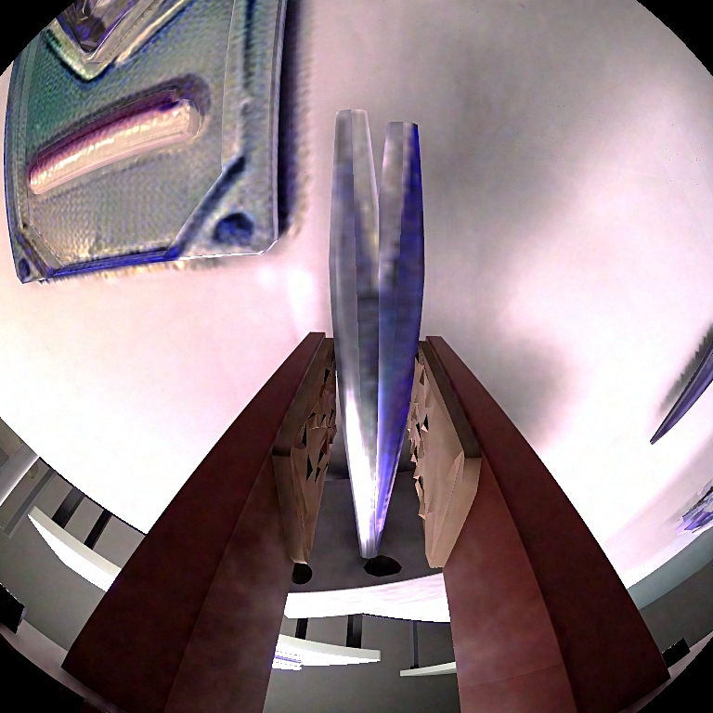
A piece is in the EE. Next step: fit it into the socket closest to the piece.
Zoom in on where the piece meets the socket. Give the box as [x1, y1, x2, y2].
[320, 500, 430, 610]
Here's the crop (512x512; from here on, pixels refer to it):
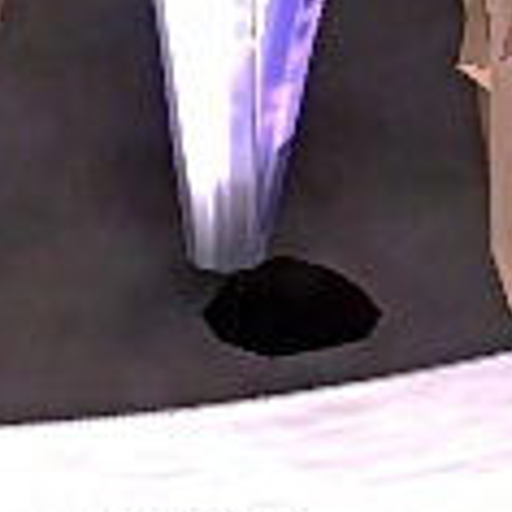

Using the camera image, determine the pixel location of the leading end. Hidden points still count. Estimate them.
(226,256)

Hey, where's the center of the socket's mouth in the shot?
(289,304)

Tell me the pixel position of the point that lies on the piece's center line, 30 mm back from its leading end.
(235,26)

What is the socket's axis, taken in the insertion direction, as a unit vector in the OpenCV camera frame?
[0.01, 0.88, 0.48]

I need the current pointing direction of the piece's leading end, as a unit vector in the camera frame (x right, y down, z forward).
[0.01, 0.91, 0.41]

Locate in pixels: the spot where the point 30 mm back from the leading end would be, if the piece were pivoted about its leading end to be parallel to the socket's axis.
(234,55)

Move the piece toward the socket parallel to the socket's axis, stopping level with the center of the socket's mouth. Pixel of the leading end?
(226,257)

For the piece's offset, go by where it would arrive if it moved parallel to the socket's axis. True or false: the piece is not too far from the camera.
False

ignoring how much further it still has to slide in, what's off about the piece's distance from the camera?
it's too far

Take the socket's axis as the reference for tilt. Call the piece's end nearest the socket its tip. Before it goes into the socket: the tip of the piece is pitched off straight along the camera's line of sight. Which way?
Toward the lens

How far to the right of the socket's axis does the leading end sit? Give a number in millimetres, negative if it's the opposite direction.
-5.0

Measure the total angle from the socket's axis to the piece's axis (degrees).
4.4°
